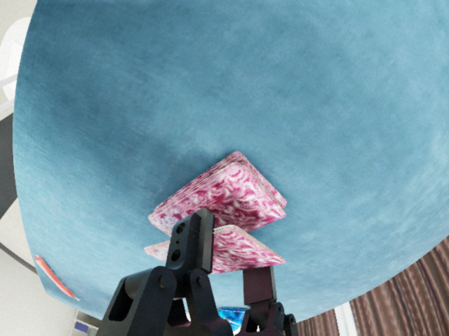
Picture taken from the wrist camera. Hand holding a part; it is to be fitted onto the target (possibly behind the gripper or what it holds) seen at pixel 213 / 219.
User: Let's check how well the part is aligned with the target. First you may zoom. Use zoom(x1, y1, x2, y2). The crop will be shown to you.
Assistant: zoom(80, 66, 350, 336)
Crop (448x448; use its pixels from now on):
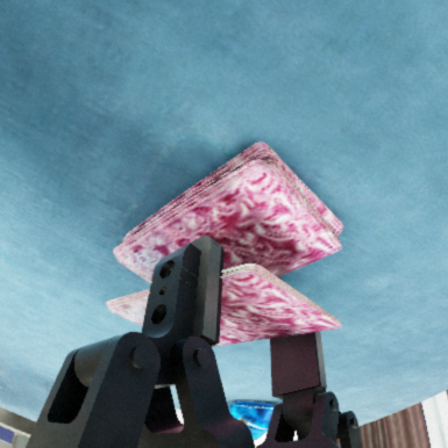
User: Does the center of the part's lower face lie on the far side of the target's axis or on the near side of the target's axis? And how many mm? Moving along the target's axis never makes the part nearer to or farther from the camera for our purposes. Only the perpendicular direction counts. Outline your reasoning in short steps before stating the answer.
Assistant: Leading end at (218, 313), target at (221, 255)
Gap along the axis ≈ 25.2 mm
Pushed straight on, it lands at (221, 267)
Its miss has a component of 12.0 px to the far side
Scale that way ≈ 1.41 px/mm
Offset = 12.0 / 1.41 = 8.5 mm
So: 8.5 mm to the far side
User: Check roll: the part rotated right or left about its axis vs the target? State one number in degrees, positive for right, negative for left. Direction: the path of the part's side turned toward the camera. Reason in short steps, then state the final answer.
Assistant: Across its leading end, its midline runs from (165, 284) to (260, 334)
Matched to the target, that would run from (165, 284) to (259, 334)
So it's rolled about 1° left
So: -1
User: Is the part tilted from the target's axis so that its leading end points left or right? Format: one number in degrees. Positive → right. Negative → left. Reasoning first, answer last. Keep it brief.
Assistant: Leading end at (218, 313)
10 mm back along its center line: (214, 336)
If it were straight, that would be at (216, 334)
The difference has a component of 2.6 px left
At about 2.53 px/mm, that's 2.6 / 2.53 = 1.0 mm
Its tail end leans asin(1.0 / 10) = 6° that way, so its leading end points right
So: 6
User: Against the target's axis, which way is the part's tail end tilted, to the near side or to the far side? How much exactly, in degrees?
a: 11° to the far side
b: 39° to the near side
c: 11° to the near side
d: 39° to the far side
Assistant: a
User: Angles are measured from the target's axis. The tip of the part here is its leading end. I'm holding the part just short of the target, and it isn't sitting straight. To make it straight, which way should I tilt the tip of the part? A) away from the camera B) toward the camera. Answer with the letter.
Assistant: A
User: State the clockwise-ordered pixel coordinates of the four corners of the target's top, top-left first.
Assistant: (110, 255), (263, 160), (341, 248), (195, 313)
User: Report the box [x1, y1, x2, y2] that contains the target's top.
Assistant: [110, 160, 341, 313]
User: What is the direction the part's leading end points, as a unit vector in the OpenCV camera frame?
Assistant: [0.13, -0.72, 0.69]
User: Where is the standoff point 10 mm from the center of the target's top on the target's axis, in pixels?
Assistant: (220, 272)
